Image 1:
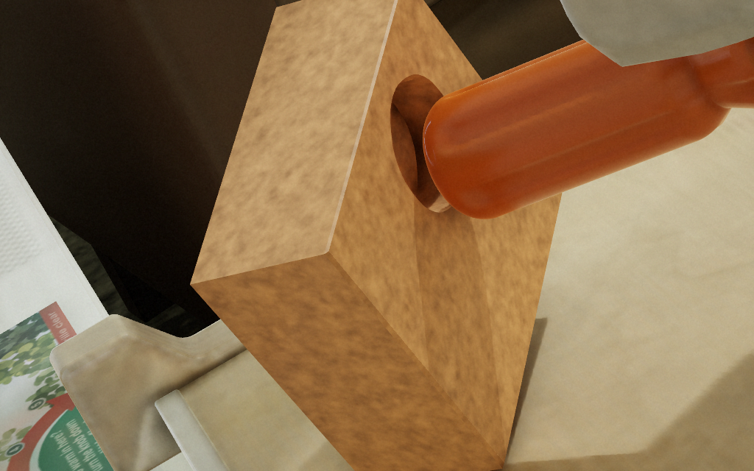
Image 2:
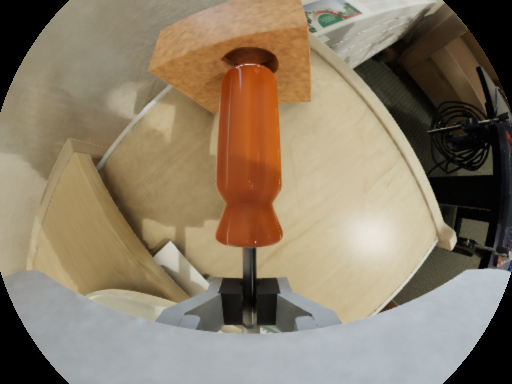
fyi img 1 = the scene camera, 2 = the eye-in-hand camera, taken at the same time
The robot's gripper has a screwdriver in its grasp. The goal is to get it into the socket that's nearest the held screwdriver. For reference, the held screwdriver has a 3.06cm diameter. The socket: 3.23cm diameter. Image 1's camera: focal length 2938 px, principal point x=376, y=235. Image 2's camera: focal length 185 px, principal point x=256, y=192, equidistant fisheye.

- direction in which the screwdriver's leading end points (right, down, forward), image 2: [-0.01, -0.99, 0.11]
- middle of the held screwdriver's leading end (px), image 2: x=249, y=77
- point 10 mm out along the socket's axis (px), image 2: x=249, y=79
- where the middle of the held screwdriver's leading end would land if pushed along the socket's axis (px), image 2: x=249, y=71
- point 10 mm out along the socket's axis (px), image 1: x=465, y=134

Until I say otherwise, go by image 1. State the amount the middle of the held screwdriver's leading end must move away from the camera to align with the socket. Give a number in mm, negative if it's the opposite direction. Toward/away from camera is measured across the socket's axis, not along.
-3

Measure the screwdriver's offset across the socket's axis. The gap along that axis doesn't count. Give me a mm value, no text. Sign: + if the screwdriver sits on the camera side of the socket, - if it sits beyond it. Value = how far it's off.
-3

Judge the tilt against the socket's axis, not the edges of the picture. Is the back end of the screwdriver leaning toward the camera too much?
Yes

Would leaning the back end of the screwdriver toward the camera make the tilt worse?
Yes
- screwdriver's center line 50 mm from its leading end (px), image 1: x=634, y=91

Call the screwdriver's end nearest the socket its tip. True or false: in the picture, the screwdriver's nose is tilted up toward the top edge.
False

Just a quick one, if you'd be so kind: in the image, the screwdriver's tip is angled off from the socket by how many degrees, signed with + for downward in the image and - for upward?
+6.8°
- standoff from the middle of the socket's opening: 4 mm
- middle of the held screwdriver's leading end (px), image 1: x=454, y=162
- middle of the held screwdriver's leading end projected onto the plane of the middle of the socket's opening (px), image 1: x=439, y=166

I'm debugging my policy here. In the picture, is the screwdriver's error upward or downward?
Downward

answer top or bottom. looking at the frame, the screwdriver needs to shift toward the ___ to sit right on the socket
top
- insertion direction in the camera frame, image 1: [-0.84, 0.19, 0.51]
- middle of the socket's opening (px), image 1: x=427, y=143
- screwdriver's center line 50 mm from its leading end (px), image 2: x=248, y=160
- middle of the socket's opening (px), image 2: x=249, y=65
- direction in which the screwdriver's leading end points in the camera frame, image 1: [-0.77, 0.30, 0.56]
